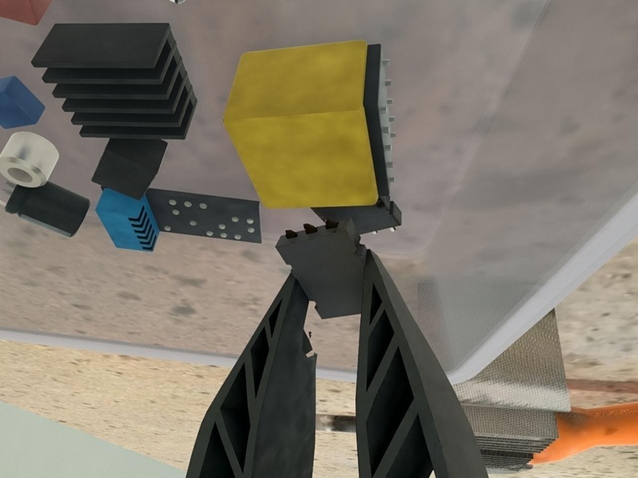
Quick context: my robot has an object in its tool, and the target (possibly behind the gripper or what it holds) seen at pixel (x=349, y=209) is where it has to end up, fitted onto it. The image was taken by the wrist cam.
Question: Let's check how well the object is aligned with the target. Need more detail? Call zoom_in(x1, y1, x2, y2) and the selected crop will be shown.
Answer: zoom_in(250, 100, 470, 320)
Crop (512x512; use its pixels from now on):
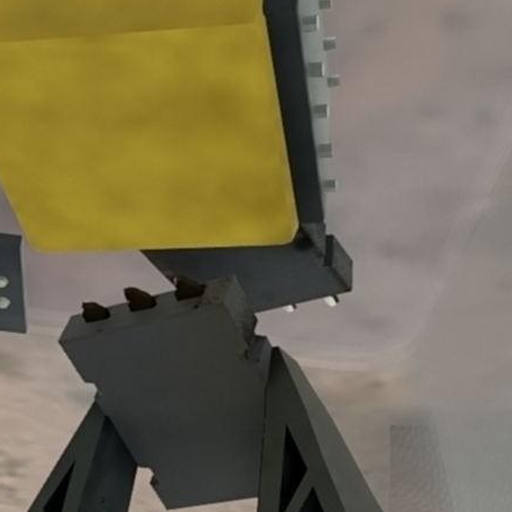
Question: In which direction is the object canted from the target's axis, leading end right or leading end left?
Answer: right
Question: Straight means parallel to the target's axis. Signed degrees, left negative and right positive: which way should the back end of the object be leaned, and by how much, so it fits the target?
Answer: +10°
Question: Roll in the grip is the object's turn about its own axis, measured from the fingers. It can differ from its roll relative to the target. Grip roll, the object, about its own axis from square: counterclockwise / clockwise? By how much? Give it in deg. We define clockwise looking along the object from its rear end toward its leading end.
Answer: 0°
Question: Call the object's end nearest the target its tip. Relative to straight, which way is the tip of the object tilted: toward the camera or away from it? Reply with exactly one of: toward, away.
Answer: away
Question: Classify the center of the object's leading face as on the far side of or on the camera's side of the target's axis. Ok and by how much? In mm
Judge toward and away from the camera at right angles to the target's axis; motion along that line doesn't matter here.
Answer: camera's side, 1 mm
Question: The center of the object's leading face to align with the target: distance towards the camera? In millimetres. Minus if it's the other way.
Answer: -1
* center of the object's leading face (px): (203, 386)
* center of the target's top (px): (230, 253)
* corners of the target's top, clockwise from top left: (98, 211), (255, 164), (353, 292), (209, 325)
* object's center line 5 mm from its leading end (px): (191, 417)
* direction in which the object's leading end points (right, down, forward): [0.27, -0.62, 0.74]
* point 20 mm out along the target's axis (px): (216, 405)
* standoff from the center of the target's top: 18 mm
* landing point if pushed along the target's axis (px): (216, 249)
